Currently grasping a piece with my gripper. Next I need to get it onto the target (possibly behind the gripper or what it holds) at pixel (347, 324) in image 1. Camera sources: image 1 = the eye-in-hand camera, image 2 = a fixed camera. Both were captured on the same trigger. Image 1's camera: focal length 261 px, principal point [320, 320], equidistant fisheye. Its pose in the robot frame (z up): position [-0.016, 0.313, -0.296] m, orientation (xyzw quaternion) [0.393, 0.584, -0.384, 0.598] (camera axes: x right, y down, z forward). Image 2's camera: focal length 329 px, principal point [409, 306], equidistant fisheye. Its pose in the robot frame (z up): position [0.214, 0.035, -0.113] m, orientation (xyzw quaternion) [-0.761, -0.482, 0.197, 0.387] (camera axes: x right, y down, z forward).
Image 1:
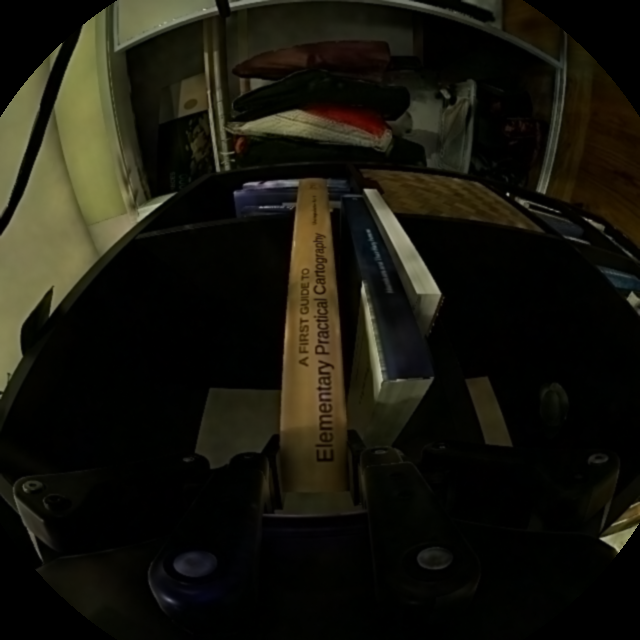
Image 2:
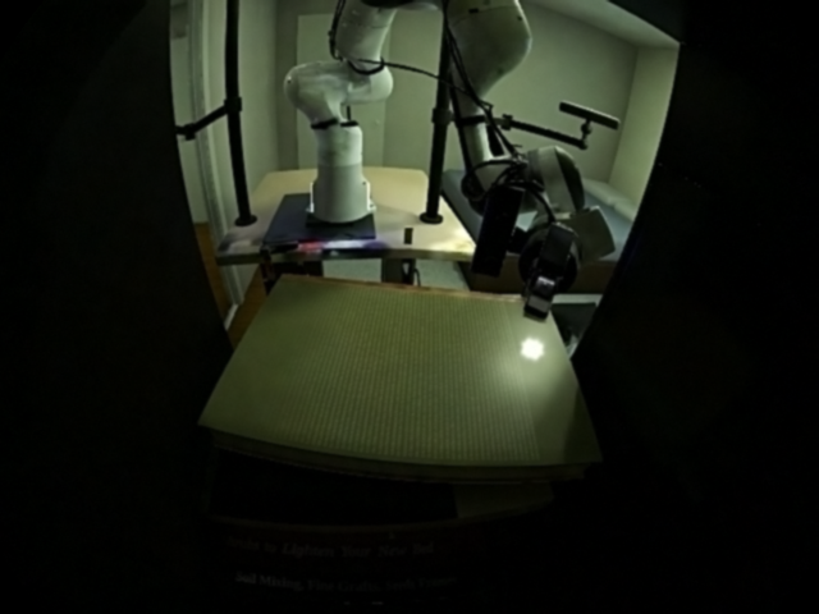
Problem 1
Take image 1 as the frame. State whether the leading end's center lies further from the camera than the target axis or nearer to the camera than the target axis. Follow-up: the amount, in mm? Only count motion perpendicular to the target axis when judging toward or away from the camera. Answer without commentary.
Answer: Nearer, 30.0 mm
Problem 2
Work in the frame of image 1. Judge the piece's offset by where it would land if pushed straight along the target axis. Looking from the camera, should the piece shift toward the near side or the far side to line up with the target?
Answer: Far side
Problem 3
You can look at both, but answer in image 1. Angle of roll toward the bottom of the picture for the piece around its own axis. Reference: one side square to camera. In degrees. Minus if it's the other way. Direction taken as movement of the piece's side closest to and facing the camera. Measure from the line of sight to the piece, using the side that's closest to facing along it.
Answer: -32.9
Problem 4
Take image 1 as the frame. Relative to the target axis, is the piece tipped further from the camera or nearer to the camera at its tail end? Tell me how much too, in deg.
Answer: Nearer, 0.6 degrees
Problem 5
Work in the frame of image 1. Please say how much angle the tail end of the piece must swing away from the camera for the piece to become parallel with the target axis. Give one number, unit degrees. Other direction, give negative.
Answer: 0.6
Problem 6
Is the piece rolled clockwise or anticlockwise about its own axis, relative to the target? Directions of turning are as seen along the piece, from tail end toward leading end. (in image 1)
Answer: Clockwise
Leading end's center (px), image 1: [332, 334]
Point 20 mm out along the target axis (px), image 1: [326, 325]
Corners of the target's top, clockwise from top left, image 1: [340, 194], [381, 381], [349, 471], [338, 309]
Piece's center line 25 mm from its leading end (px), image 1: [302, 334]
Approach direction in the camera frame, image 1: [1.00, -0.02, -0.01]
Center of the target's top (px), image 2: [372, 408]
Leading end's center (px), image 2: [406, 376]
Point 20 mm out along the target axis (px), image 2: [371, 392]
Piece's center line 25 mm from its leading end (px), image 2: [409, 353]
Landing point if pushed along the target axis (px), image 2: [405, 389]
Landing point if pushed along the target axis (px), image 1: [351, 333]
